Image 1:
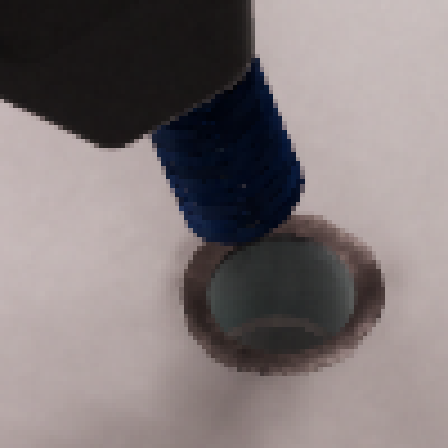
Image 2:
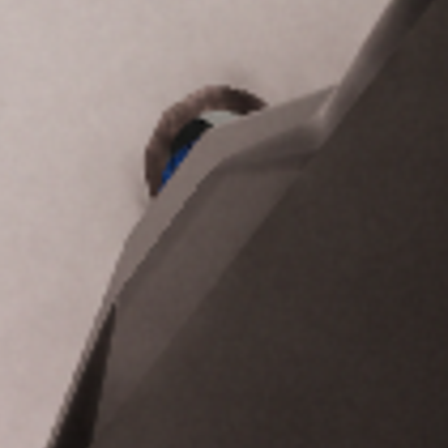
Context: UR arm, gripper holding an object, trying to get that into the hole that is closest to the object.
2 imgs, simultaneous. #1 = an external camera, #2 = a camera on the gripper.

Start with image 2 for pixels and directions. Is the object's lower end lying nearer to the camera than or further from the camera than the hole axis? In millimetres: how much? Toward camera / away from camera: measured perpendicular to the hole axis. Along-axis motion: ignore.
3.5 mm nearer
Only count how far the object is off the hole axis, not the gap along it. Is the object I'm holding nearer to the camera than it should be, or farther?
It's nearer than it should be.
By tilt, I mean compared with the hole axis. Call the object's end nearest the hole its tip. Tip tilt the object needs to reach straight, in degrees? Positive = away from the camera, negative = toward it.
-9°
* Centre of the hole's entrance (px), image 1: (281, 293)
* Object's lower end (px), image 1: (244, 197)
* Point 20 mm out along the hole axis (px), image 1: (286, 101)
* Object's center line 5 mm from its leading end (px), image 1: (223, 147)
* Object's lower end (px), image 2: (211, 186)
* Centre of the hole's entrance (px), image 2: (221, 171)
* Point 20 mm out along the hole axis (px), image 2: (328, 170)
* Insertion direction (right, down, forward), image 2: [-0.36, 0.11, 0.93]
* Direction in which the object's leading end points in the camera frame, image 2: [-0.20, -0.11, 0.97]
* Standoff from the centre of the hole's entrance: 6.5 mm
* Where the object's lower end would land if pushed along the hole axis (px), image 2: (179, 186)
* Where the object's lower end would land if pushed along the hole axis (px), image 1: (243, 258)
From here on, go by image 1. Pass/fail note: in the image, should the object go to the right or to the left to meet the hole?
To the right
